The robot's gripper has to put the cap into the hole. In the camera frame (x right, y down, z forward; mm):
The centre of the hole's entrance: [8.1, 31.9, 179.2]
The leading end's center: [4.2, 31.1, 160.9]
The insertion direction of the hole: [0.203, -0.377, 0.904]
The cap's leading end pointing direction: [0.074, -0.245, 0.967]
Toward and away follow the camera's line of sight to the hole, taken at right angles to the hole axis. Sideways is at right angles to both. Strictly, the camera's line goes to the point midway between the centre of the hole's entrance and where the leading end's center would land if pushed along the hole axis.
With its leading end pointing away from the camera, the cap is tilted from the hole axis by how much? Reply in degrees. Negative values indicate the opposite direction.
10
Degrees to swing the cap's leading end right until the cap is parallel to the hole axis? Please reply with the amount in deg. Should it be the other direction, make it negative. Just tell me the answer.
5
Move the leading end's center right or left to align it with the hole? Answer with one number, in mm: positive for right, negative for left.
2.3
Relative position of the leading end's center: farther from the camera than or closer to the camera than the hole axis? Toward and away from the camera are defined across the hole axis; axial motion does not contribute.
Closer
